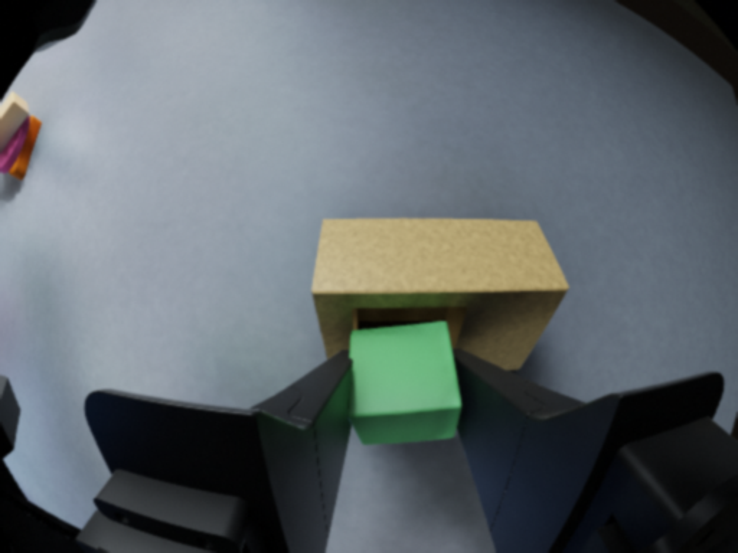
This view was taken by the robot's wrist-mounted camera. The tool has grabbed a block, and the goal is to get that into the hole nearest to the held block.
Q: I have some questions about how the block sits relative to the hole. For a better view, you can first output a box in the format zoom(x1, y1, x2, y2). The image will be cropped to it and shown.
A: zoom(280, 240, 510, 470)
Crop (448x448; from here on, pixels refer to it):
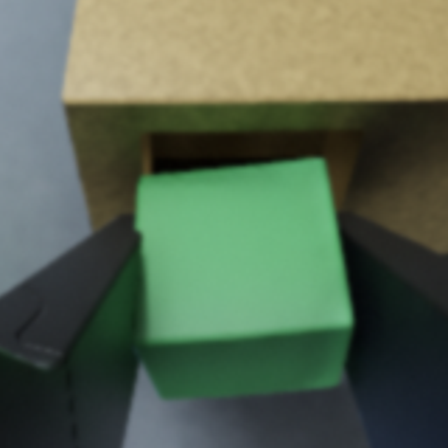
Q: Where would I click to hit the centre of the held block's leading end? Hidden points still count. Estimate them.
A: (236, 204)
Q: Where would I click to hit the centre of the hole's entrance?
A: (247, 188)
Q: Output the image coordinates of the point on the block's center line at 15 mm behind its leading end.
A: (242, 284)
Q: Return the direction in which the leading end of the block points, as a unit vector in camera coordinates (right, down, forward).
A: [-0.01, -0.71, 0.70]
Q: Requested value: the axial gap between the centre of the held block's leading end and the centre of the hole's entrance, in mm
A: 1.9
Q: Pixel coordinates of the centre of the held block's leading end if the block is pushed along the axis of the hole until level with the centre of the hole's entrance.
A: (236, 195)
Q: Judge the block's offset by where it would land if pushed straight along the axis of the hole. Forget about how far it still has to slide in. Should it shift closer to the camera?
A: Yes
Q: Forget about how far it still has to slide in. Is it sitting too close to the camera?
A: No
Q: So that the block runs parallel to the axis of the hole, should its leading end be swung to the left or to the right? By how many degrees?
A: 1° right
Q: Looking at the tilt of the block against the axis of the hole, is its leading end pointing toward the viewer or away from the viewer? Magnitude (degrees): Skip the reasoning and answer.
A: 1° away
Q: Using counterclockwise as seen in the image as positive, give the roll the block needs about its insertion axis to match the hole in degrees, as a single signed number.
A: -7
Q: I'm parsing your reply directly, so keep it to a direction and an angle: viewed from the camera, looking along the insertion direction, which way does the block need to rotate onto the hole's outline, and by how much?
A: clockwise 7°
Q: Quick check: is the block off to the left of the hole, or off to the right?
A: It's off to the left.
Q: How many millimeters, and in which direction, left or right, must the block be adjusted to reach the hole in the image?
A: 2.0 mm, right
